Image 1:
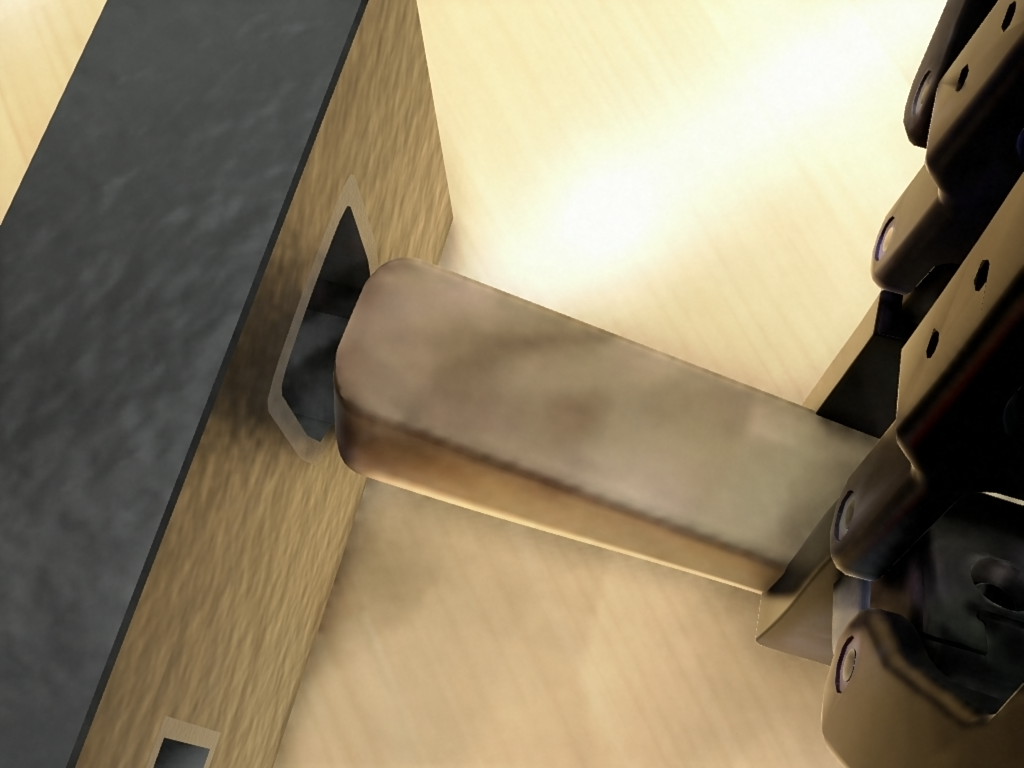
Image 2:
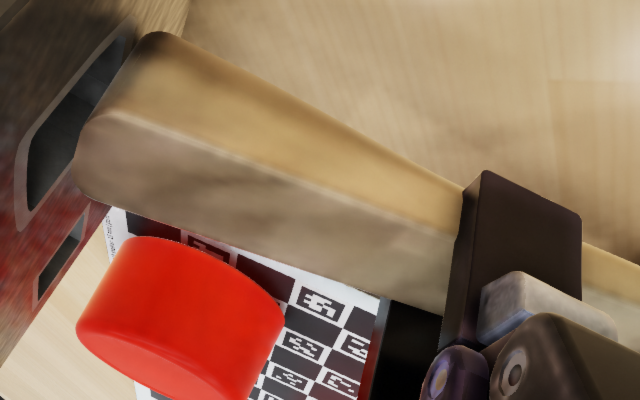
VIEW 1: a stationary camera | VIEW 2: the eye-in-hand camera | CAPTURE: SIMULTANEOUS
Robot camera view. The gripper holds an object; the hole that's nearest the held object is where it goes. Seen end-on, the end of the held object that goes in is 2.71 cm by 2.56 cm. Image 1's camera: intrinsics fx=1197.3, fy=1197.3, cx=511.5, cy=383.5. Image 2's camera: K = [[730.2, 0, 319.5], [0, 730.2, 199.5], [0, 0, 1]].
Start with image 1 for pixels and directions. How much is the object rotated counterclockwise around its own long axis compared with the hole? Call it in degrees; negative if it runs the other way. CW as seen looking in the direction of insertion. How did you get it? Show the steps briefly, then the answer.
Across its leading end, its midline runs from (323, 420) to (369, 308)
Matched to the hole, that would run from (324, 424) to (369, 303)
So it's rolled about 10° clockwise
Answer: -10

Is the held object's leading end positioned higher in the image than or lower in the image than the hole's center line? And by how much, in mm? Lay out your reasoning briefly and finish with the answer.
Leading end at (347, 362), hole at (333, 334)
Gap along the axis ≈ 1.1 mm
Pushed straight in, it lands at (340, 360)
Its miss has a component of 24.2 px down in the image
Scale that way ≈ 7.24 px/mm
Offset = 24.2 / 7.24 = 3.3 mm
Answer: 3.3 mm lower

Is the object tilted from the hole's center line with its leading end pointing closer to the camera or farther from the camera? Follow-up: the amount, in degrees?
3° closer

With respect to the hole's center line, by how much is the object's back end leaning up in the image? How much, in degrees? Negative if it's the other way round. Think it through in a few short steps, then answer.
Leading end at (347, 362)
50 mm back along its center line: (692, 461)
If it were straight, that would be at (696, 449)
The difference has a component of 13.5 px down in the image
At about 7.32 px/mm, that's 13.5 / 7.32 = 1.8 mm
Its back end leans asin(1.8 / 50) = 2° that way, so its leading end points up in the image
Answer: -2

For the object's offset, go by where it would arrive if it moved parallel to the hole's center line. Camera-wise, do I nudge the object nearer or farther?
nearer

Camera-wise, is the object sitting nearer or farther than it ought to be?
farther
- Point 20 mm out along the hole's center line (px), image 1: (475, 368)
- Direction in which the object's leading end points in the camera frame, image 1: [-0.96, -0.27, 0.07]
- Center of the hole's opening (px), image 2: (76, 121)
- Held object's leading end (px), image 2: (104, 98)
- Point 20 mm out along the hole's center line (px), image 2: (181, 180)
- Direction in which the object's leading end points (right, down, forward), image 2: [-0.88, -0.45, -0.15]
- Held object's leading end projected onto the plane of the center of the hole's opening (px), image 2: (99, 95)

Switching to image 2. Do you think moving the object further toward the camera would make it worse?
No

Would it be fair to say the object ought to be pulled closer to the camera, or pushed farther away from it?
pulled

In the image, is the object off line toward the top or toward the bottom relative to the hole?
Toward the top

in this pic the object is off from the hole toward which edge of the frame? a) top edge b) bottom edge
a
